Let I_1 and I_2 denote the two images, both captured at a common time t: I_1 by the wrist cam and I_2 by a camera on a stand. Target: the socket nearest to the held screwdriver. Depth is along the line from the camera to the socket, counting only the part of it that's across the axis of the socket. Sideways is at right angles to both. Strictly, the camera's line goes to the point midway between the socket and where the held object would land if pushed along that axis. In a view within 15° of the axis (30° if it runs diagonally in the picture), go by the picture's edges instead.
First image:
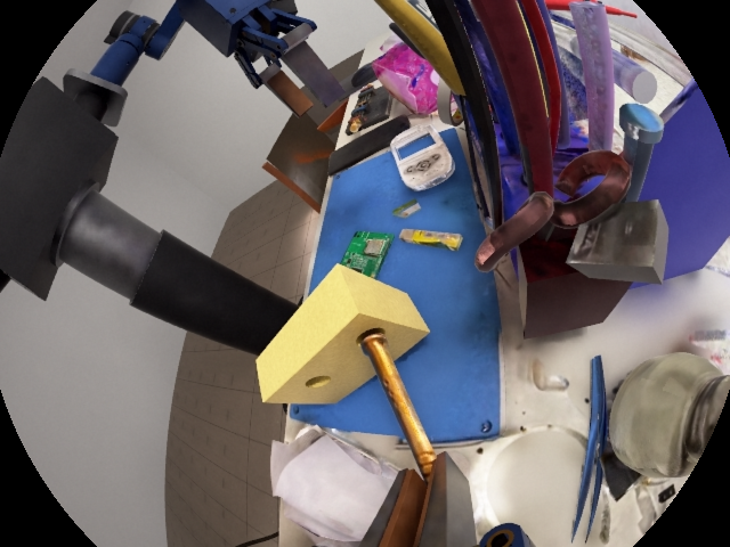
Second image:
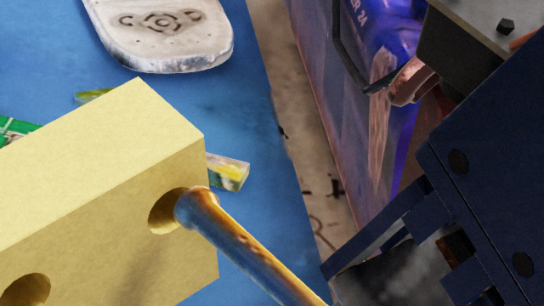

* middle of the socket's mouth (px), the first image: [370, 337]
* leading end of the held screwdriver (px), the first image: [372, 339]
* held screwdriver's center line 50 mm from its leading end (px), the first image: [408, 420]
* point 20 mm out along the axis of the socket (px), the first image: [383, 366]
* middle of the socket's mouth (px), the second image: [171, 210]
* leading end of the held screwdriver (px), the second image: [189, 202]
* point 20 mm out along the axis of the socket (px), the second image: [207, 245]
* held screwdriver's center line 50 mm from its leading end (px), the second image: [286, 288]
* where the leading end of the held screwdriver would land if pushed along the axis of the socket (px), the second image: [180, 193]
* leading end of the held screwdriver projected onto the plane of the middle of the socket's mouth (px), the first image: [368, 331]
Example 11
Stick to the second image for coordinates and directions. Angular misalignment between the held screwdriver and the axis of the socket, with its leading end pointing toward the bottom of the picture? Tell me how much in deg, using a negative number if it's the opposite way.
1
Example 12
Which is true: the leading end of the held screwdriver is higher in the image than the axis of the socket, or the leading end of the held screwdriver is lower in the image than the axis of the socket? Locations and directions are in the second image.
higher
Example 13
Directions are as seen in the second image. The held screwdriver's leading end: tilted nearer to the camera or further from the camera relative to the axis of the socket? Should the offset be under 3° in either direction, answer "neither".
neither
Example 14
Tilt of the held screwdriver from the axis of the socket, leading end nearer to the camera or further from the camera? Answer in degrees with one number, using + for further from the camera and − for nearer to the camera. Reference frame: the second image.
2
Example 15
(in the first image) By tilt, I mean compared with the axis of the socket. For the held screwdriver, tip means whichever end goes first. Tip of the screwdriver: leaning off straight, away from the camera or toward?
Away
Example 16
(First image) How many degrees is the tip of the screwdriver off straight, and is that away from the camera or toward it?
2°, away from the camera
